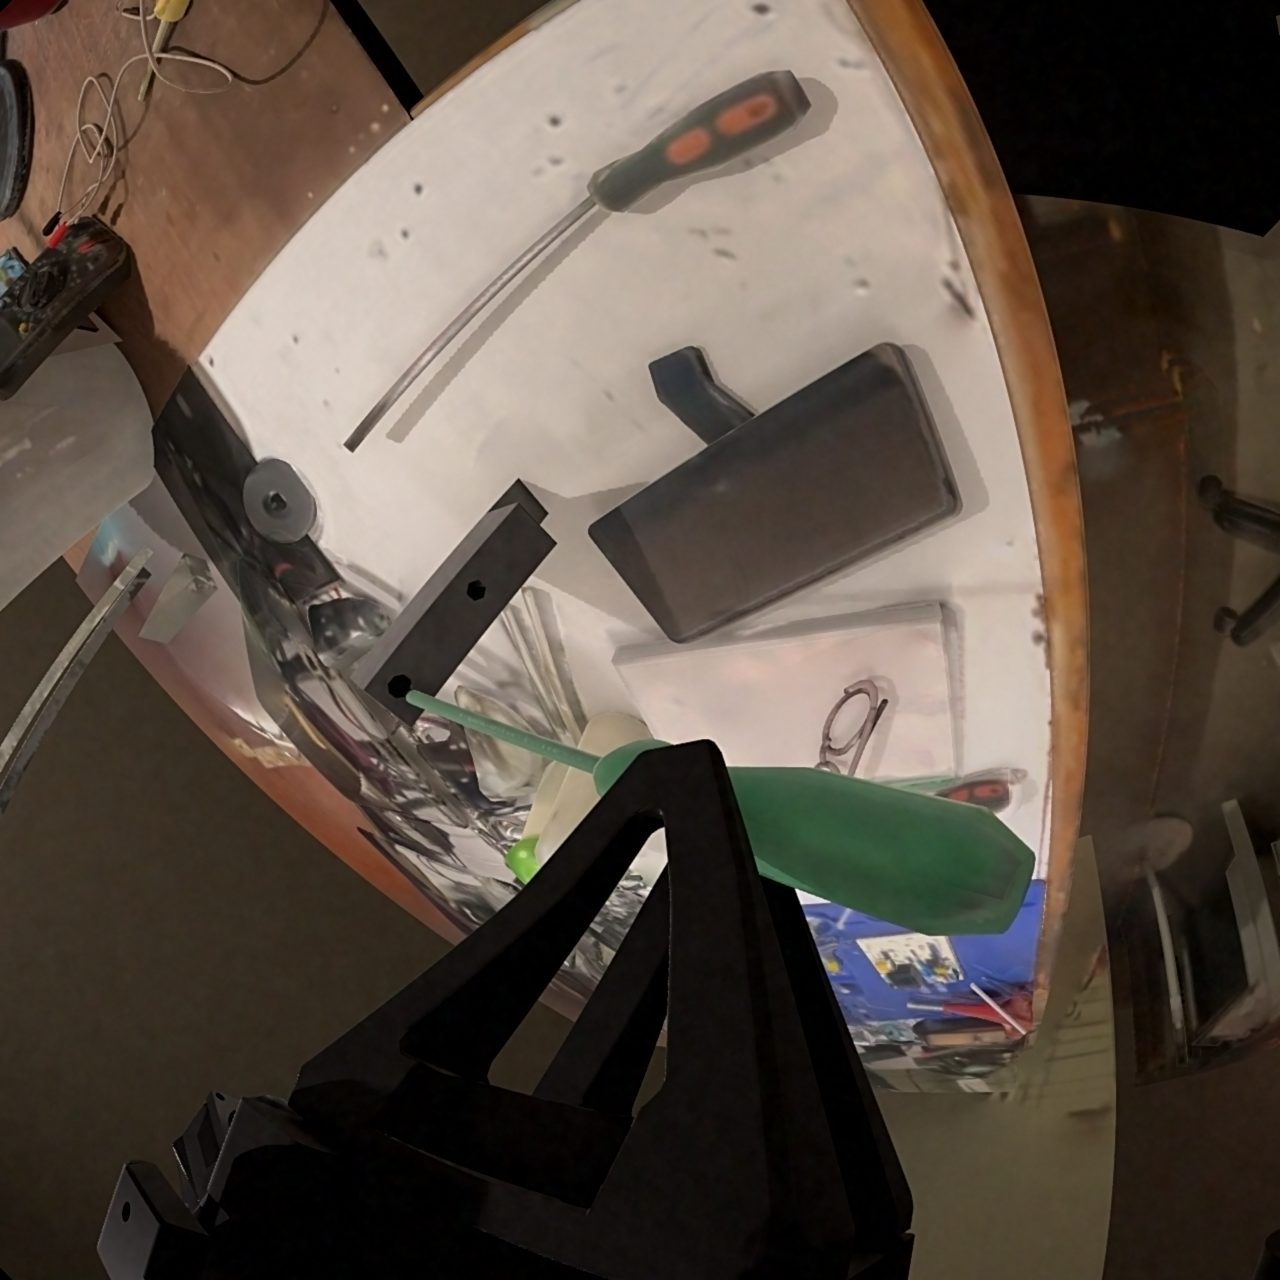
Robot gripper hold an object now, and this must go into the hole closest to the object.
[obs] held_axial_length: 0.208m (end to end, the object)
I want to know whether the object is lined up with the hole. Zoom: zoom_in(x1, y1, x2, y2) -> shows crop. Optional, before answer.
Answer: zoom_in(350, 650, 450, 750)
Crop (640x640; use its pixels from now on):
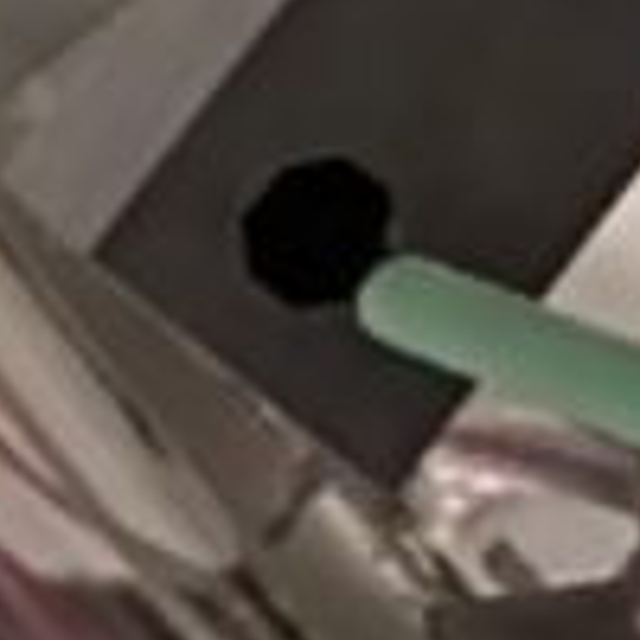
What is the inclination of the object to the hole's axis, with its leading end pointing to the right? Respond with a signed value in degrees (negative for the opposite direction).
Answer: -6.4
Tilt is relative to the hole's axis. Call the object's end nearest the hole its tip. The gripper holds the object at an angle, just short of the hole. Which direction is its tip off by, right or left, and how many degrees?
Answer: Left, 6.4 degrees
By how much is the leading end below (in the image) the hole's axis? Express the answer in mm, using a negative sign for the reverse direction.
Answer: 2.0
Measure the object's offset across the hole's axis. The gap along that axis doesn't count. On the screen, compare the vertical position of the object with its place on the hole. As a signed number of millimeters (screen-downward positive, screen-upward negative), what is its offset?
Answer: +2.0 mm
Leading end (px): x=396, y=296
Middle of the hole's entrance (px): x=319, y=231
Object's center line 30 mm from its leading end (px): x=588, y=375
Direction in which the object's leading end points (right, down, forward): [-0.65, -0.06, 0.75]
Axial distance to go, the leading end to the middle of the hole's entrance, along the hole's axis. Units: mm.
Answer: Unclear from nearly end-on: probably 9 to 35 mm. A look from the side would settle it.
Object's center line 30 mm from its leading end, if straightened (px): x=528, y=381
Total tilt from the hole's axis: 6.4°
